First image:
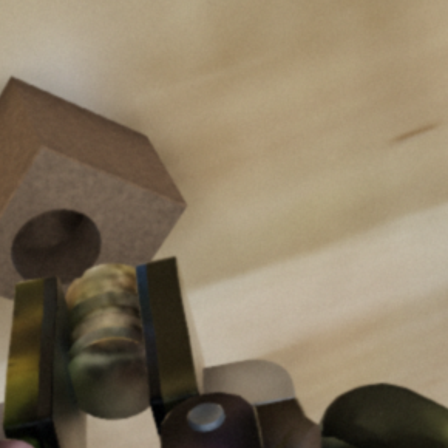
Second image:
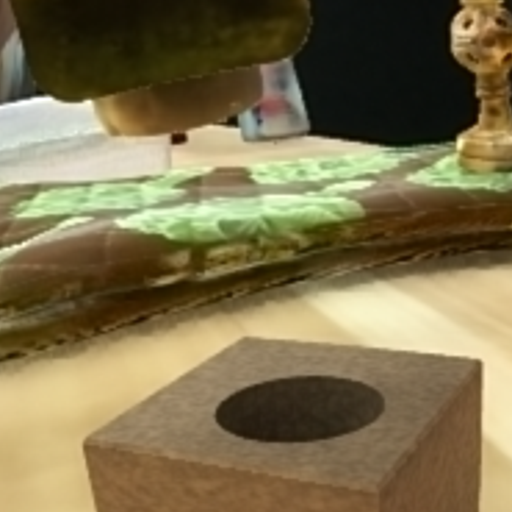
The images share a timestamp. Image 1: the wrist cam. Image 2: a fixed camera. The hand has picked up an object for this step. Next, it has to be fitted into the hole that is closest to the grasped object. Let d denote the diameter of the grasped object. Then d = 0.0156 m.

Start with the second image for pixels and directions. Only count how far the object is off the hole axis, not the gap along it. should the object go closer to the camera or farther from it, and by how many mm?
closer to the camera, 3.1 mm

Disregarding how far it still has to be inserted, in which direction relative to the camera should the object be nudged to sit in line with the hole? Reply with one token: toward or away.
toward

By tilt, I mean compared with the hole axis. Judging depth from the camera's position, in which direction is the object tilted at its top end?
Toward the camera's position

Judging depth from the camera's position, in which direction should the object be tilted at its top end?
Away from the camera's position

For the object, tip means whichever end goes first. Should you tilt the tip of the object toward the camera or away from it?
toward

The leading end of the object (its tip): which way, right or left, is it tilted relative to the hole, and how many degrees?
Right, 4.2°

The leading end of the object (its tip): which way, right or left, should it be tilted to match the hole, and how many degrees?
Left, 4.2°

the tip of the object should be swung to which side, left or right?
left

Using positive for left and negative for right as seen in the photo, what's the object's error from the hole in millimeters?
+7.8 mm
